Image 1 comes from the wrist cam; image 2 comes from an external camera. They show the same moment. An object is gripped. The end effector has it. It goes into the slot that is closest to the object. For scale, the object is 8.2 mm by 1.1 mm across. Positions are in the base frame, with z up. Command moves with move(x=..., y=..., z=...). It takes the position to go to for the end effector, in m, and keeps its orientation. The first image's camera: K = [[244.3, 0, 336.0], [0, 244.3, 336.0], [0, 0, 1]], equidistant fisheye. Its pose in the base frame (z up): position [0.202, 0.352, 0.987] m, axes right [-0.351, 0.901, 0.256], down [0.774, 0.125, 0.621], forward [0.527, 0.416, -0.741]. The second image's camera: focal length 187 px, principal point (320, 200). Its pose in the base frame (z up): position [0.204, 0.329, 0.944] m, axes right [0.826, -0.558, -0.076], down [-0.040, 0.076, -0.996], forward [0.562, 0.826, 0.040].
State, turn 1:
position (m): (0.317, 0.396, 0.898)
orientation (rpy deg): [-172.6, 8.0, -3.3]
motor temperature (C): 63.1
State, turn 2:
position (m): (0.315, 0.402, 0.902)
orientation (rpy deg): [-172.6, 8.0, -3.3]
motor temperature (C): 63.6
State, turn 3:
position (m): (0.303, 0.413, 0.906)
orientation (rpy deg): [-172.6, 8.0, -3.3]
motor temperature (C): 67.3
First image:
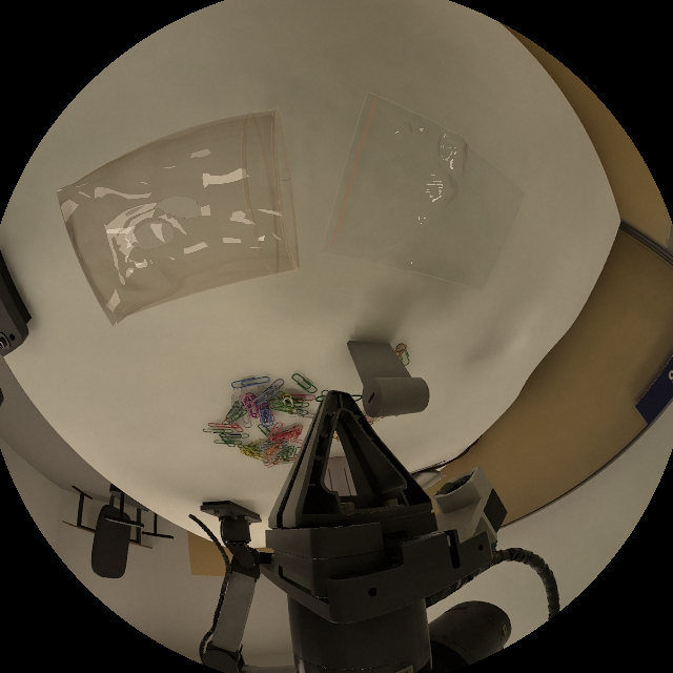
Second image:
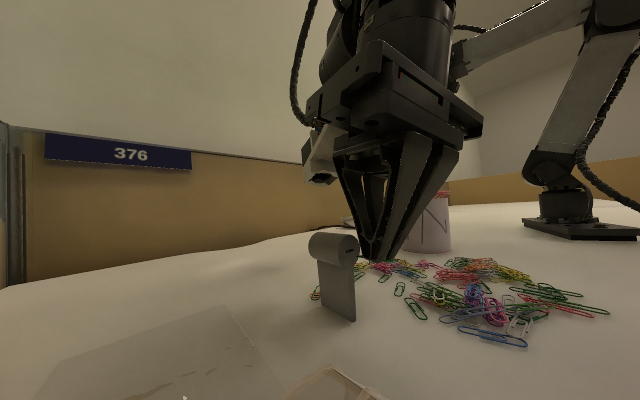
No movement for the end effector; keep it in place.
move(x=0.303, y=0.413, z=0.906)

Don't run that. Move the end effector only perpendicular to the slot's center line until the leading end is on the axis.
move(x=0.298, y=0.413, z=0.910)
